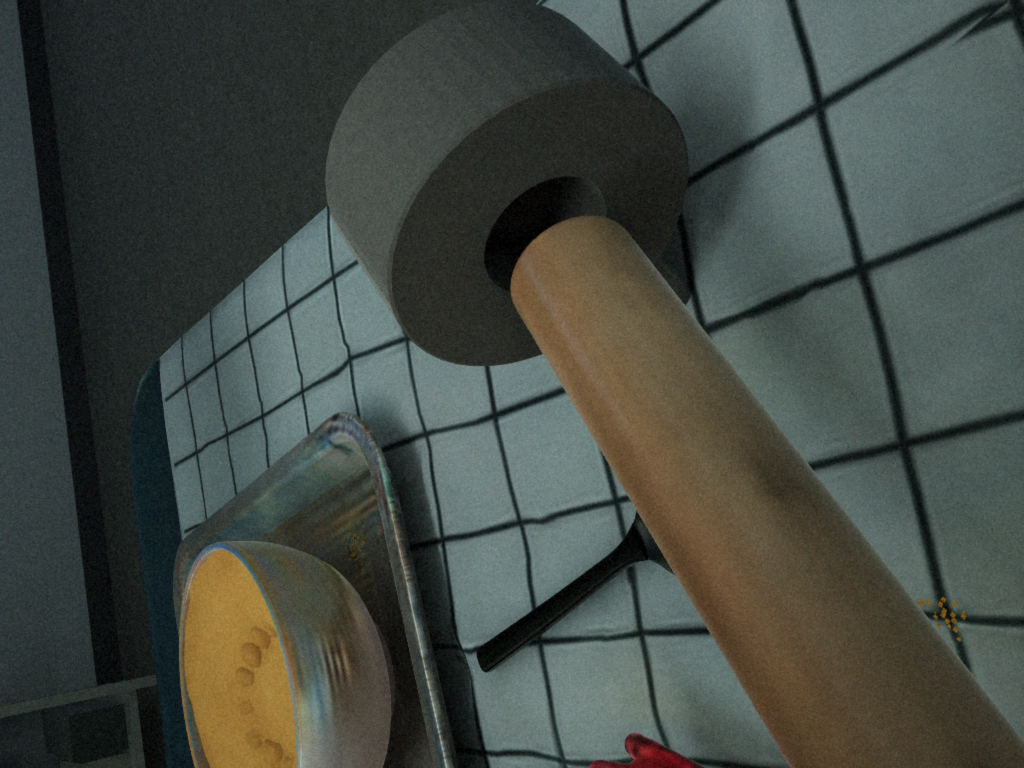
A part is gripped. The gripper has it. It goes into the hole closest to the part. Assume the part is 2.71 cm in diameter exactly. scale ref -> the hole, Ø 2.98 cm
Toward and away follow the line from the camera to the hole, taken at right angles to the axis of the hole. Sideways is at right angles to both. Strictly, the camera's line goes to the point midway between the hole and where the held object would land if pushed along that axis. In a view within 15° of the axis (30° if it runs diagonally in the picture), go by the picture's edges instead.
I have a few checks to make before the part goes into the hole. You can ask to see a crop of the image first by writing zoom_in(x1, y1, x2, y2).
zoom_in(370, 0, 960, 590)
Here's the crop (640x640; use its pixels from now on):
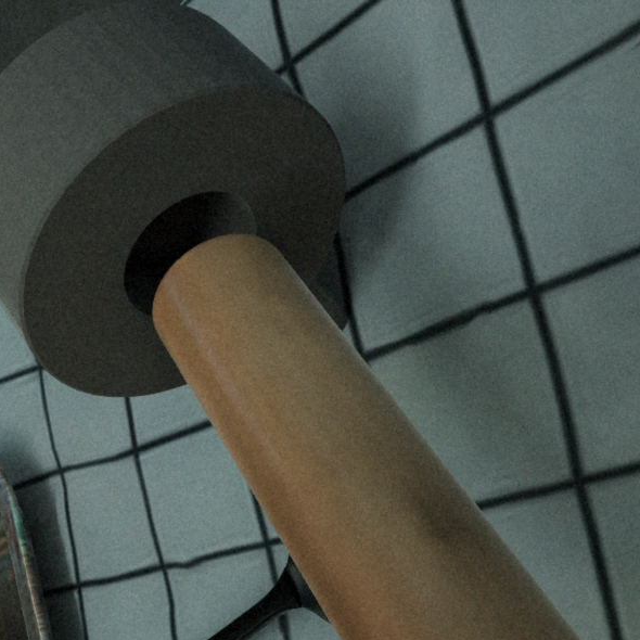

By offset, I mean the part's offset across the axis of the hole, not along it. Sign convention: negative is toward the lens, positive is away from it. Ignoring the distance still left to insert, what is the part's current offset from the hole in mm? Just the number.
-4.3

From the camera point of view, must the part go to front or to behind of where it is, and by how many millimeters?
To behind, 4.3 mm

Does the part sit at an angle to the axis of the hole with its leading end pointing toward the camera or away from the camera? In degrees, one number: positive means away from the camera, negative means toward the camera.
6

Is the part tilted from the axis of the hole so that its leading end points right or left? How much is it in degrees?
4° right

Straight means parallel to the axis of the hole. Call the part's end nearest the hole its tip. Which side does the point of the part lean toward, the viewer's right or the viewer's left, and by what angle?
The viewer's right, 4°

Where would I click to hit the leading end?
(217, 292)

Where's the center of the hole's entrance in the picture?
(191, 257)

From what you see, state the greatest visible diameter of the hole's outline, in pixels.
152

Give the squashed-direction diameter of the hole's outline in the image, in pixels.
101

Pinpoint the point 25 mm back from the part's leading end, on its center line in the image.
(275, 376)

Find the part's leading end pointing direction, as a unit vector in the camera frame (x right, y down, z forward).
[-0.36, -0.65, 0.67]

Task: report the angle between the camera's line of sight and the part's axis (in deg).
44

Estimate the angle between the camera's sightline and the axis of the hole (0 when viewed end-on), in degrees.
48

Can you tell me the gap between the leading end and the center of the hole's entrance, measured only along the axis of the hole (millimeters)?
14.8

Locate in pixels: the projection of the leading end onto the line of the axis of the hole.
(229, 301)

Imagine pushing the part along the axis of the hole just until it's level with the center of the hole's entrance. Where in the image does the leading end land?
(179, 247)

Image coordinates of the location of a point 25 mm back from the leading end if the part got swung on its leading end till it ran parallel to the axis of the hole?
(290, 377)
